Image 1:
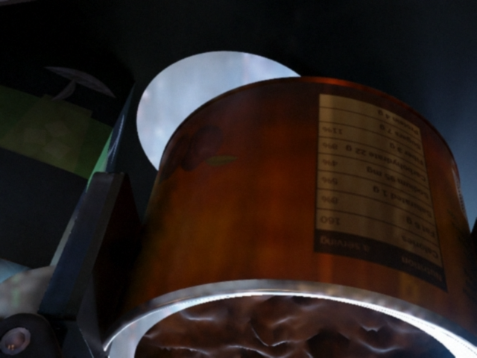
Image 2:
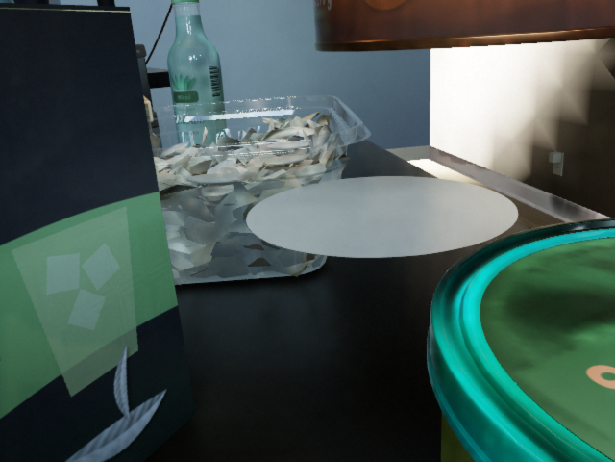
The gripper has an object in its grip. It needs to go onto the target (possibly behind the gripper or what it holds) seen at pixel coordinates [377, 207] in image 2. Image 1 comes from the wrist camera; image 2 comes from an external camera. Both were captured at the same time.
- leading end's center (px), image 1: (303, 198)
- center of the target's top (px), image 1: (234, 138)
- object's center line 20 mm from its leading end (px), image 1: (300, 253)
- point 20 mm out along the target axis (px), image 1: (226, 176)
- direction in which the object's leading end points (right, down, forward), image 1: [0.12, -0.70, 0.70]
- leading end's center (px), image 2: (475, 40)
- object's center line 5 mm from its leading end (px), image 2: (476, 20)
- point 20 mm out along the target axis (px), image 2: (375, 133)
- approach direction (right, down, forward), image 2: [0.07, 0.94, 0.33]
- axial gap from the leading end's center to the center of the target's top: 41.1 mm
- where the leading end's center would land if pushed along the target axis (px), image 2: (470, 191)
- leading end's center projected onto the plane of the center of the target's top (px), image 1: (308, 112)
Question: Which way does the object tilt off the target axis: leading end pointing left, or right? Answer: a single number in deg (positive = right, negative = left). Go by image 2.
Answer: -0.5
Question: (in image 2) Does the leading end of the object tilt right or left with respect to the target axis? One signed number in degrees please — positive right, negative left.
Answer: -0.5
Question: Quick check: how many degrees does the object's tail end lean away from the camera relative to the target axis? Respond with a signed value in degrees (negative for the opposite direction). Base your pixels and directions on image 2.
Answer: -1.1
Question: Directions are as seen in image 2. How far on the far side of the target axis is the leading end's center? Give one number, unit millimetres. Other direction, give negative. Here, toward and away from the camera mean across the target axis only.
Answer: 14.8
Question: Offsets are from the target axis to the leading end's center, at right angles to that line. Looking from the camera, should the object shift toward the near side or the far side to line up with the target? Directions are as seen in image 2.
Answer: Near side
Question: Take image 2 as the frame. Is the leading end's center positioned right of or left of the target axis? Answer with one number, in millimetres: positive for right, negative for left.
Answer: 25.3
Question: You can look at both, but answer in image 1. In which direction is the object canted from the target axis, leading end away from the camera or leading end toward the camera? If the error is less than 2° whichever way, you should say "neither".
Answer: neither
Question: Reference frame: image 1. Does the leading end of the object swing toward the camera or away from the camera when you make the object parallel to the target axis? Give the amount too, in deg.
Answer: 1.0° away
